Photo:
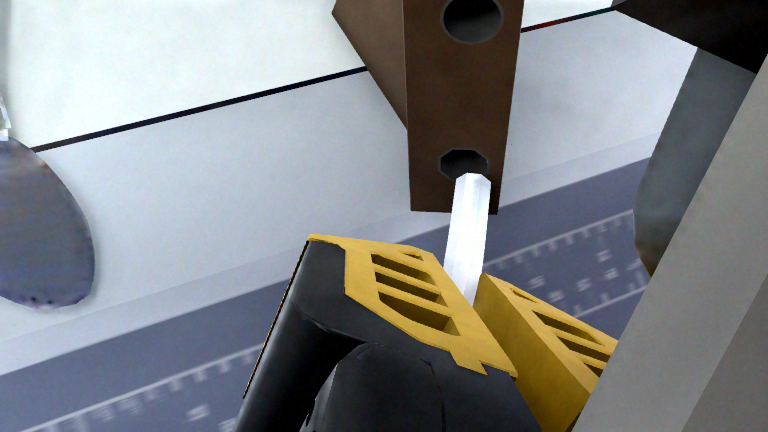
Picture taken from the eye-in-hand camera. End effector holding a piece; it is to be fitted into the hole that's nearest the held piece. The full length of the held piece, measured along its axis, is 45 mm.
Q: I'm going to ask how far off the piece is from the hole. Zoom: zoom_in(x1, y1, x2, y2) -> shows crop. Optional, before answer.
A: zoom_in(370, 110, 550, 290)
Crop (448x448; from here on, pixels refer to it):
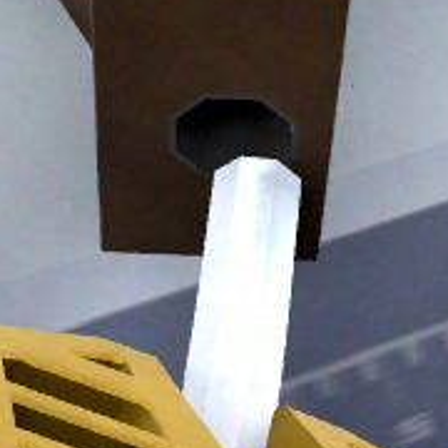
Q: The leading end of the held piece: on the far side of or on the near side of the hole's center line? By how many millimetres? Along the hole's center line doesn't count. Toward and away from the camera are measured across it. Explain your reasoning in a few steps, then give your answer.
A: Leading end at [257, 186], hole at [233, 138]
Gap along the axis ≈ 4.1 mm
Pushed straight in, it lands at [258, 152]
Its miss has a component of 13.8 px to the far side
Scale that way ≈ 7.25 px/mm
Offset = 13.8 / 7.25 = 1.9 mm
Answer: far side, 1.9 mm
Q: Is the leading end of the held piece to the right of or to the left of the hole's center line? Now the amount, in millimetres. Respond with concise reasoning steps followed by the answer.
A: Leading end at [257, 186], hole at [233, 138]
Gap along the axis ≈ 4.1 mm
Pushed straight in, it lands at [258, 152]
Its miss has a component of 25.8 px right
Scale that way ≈ 10.89 px/mm
Offset = 25.8 / 10.89 = 2.4 mm
Answer: right, 2.4 mm
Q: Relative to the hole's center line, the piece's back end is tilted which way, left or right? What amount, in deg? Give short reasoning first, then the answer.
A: Leading end at [257, 186]
20 mm back along its center line: [227, 364]
If it were straight, that would be at [253, 367]
The difference has a component of 26.0 px left
At about 11.97 px/mm, that's 26.0 / 11.97 = 2.2 mm
Its back end leans asin(2.2 / 20) = 6° that way, so its leading end points right
Answer: left, 6°
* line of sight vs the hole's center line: 48°
